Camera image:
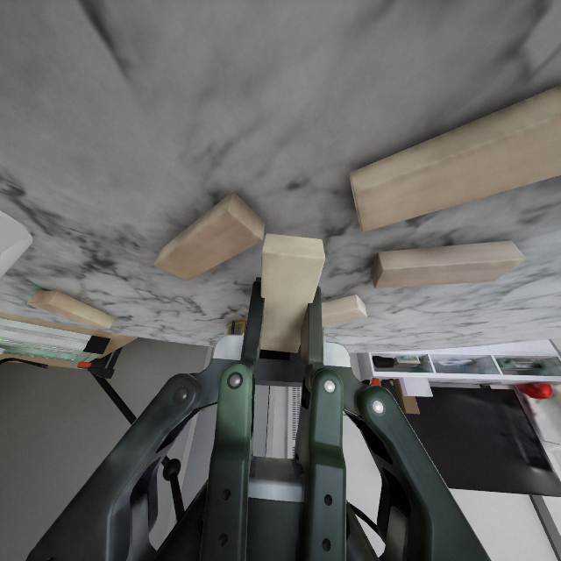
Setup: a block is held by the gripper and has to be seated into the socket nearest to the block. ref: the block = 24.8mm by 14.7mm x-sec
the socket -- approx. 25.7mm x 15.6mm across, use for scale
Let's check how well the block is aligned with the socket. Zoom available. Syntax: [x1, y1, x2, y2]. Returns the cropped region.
[170, 210, 350, 390]
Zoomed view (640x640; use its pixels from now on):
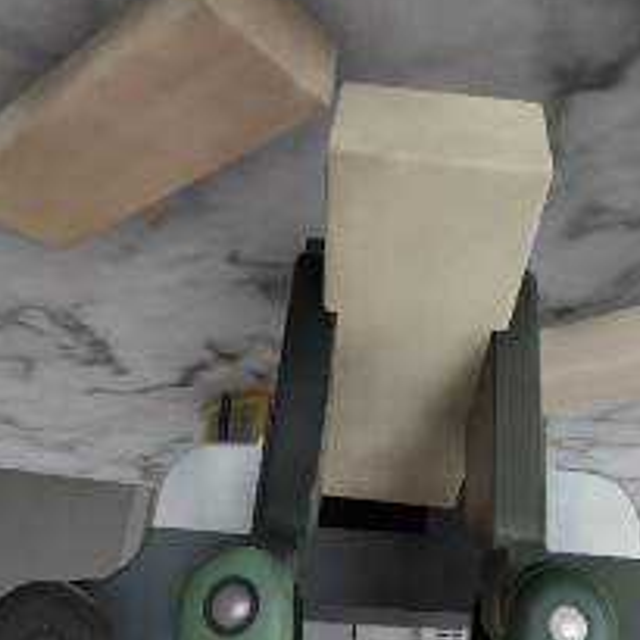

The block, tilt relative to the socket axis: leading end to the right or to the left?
Left

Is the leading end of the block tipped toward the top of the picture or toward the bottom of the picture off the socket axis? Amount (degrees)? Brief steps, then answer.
Leading end at x=389, y=466
50 mm back along its center line: x=417, y=279
If it were straight, that would be at x=408, y=363
The difference has a component of 90.7 px toward the top of the picture
At about 6.77 px/mm, that's 90.7 / 6.77 = 13.4 mm
Its back end leans asin(13.4 / 50) = 16° that way, so its leading end points toward the bottom of the picture
Final answer: Down, 16°

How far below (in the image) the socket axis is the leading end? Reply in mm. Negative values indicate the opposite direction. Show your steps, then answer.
Leading end at x=389, y=466, socket at x=376, y=488
Gap along the axis ≈ 6.6 mm
Pushed straight in, it lands at x=387, y=475
Its miss has a component of 13.0 px toward the top of the picture
Scale that way ≈ 5.25 px/mm
Offset = 13.0 / 5.25 = 2.5 mm
Final answer: -2.5

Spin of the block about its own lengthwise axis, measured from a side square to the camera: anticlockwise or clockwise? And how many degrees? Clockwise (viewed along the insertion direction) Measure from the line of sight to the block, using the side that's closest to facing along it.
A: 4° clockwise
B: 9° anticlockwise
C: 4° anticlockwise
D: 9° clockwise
C
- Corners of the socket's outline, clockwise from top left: x=314, y=444, x=442, y=452, x=441, y=534, x=305, y=526
